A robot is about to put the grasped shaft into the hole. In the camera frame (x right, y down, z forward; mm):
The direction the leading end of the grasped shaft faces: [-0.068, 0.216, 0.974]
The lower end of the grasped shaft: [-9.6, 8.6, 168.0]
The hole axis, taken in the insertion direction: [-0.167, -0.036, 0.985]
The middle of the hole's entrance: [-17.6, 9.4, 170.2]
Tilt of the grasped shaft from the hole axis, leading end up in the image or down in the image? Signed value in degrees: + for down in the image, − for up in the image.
+15
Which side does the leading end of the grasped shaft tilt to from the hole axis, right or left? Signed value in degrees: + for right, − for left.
+5
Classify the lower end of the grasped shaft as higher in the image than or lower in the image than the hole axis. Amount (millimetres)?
Higher, 1 mm
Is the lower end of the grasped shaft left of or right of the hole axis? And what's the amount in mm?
Right, 8 mm
